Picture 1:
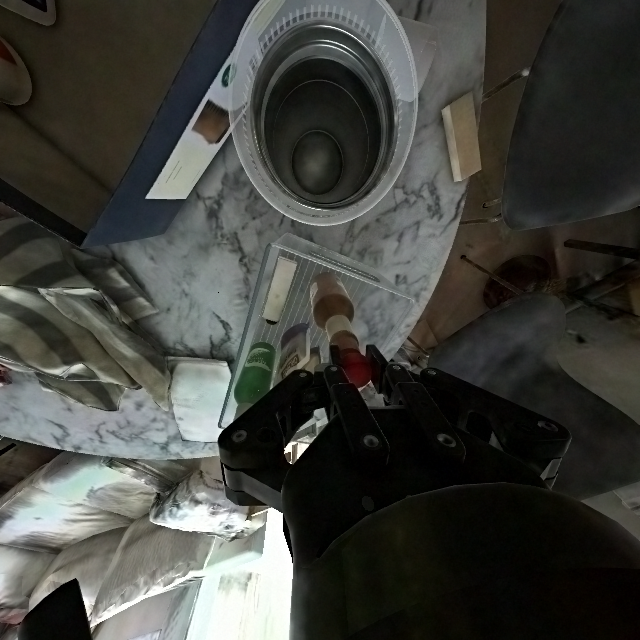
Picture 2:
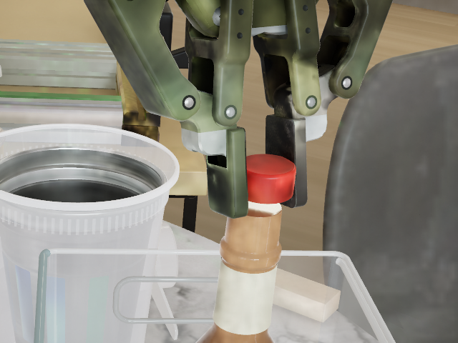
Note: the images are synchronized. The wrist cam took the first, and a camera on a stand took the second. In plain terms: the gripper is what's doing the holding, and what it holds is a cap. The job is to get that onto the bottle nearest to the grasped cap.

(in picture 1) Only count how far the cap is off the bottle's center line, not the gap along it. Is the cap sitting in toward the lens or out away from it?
out

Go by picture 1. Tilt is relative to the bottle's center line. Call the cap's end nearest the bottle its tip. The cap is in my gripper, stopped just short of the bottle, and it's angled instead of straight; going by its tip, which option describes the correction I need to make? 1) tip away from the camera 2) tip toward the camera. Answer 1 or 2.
2

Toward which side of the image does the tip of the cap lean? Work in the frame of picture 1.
Right

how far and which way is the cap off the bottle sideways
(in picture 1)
2.2 mm right

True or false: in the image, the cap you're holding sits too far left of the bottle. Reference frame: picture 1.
False

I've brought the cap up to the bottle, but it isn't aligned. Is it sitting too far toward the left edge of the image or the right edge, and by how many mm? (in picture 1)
The right edge, 2.2 mm
